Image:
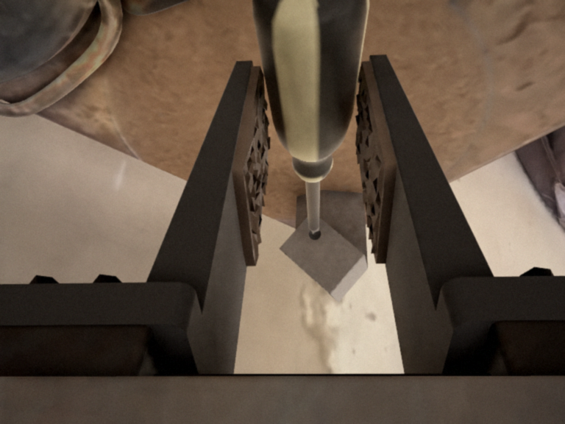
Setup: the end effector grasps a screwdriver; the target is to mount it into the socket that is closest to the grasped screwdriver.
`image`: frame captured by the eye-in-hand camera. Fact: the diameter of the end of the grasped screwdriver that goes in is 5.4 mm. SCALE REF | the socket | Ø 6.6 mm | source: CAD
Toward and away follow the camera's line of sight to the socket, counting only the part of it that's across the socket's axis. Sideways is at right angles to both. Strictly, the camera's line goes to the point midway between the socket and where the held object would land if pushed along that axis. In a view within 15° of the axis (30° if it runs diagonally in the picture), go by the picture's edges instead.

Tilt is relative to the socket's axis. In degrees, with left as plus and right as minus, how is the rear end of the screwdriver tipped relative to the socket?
-6.8°
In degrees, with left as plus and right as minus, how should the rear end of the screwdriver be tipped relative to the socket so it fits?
+6.8°
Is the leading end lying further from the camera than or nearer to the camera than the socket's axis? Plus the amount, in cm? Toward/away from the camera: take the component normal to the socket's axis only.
0.05 cm nearer
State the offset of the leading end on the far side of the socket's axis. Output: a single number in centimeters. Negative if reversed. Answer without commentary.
-0.05
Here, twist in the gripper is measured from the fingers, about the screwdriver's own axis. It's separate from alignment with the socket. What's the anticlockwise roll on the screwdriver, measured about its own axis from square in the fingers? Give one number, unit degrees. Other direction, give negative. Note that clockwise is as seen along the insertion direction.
31.3
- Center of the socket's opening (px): [314, 234]
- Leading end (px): [313, 231]
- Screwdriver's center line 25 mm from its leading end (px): [313, 219]
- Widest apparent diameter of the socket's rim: 12 px
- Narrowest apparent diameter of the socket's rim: 12 px
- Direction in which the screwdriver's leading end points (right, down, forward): [0.07, 0.27, 0.96]
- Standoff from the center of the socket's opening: 0.68 cm
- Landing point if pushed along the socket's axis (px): [315, 234]
